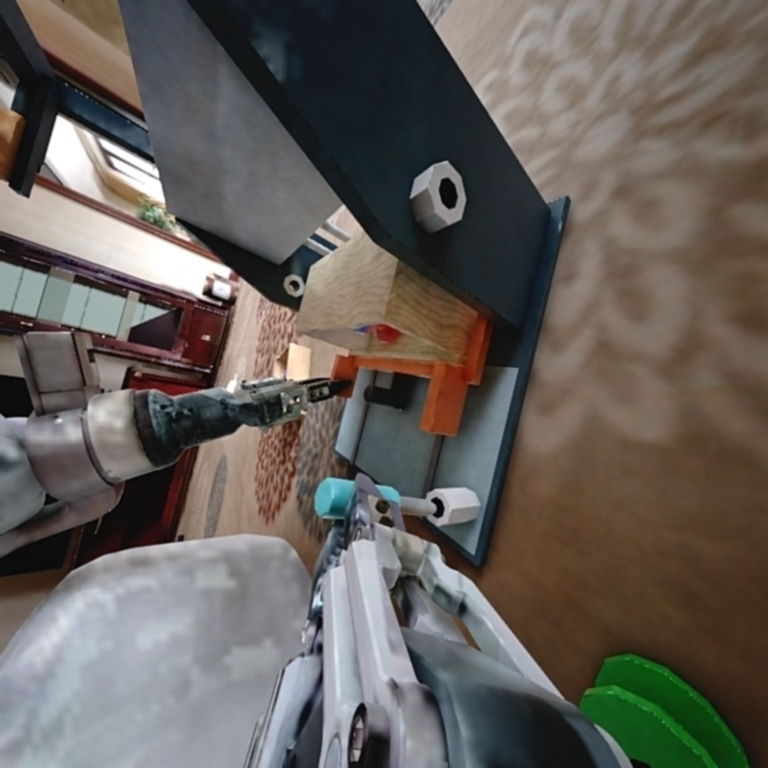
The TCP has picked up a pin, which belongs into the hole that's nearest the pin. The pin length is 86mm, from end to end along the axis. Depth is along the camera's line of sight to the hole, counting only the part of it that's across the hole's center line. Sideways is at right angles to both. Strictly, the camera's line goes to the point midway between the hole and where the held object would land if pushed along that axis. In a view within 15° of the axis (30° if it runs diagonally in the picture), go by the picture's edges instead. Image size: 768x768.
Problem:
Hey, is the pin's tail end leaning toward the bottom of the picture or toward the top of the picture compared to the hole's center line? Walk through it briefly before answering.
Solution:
Leading end at x=433, y=508
50 mm back along its center line: x=378, y=502
If it were straight, that would be at x=375, y=515
The difference has a component of 12.4 px toward the top of the picture
At about 1.95 px/mm, that's 12.4 / 1.95 = 6.4 mm
Its tail end leans asin(6.4 / 50) = 7° that way, so its leading end points toward the bottom of the picture
So: Up
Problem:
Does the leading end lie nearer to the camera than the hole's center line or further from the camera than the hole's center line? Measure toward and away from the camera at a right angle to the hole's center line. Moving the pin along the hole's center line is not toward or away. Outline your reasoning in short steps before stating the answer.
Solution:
Leading end at x=433, y=508, hole at x=436, y=507
Gap along the axis ≈ 5.2 mm
Pushed straight in, it lands at x=438, y=507
Its miss has a component of 1.8 px nearer to the camera
Scale that way ≈ 1.1 px/mm
Offset = 1.8 / 1.1 = 1.6 mm
So: Nearer
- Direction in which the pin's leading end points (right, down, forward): [0.75, 0.34, 0.57]
